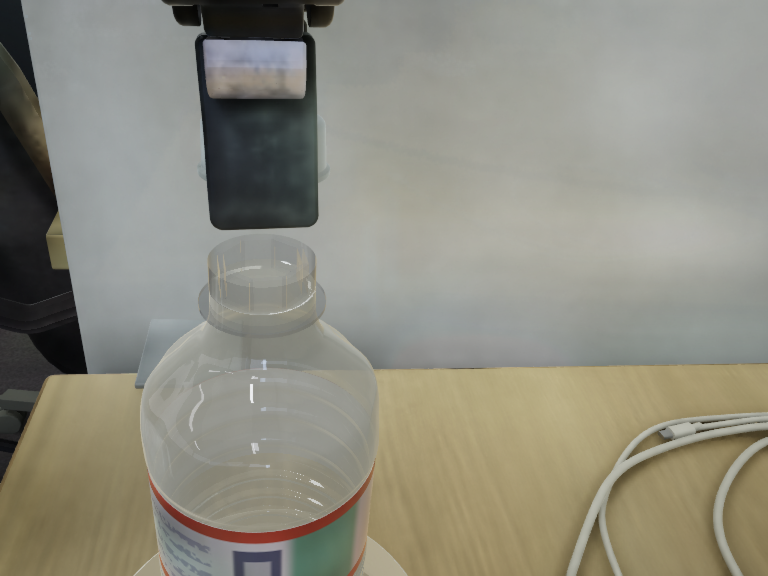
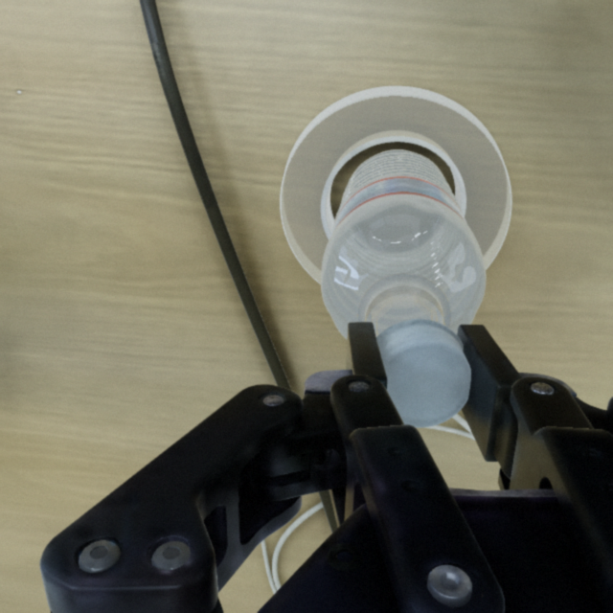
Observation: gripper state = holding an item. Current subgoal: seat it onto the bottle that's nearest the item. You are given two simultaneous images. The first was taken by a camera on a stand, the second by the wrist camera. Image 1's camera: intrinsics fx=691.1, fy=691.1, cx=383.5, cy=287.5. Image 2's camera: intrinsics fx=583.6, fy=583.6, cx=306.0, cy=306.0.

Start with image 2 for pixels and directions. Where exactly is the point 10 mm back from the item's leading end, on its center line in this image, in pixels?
(421, 383)
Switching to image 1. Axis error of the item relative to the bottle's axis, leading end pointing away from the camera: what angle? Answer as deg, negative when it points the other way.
-7
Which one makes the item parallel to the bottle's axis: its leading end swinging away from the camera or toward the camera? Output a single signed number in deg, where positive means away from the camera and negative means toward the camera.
7
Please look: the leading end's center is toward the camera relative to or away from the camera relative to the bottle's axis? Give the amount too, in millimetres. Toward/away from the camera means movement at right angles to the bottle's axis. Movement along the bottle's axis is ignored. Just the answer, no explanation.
Away, 2.4 mm
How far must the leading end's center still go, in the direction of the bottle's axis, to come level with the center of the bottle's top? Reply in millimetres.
20.6 mm
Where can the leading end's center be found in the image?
(264, 171)
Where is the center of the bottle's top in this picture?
(262, 257)
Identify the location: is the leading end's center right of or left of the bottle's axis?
Right
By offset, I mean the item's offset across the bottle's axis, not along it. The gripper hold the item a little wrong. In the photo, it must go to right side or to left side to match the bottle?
Left side
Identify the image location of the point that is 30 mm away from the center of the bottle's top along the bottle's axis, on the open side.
(261, 134)
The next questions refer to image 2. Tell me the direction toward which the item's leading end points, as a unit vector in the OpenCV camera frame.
[0.00, -0.38, 0.93]
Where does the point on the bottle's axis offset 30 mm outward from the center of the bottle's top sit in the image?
(408, 379)
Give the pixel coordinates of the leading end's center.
(415, 365)
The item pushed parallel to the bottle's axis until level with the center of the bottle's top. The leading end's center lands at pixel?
(412, 334)
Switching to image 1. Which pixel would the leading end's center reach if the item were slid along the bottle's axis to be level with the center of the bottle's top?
(265, 252)
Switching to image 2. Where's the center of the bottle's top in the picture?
(404, 331)
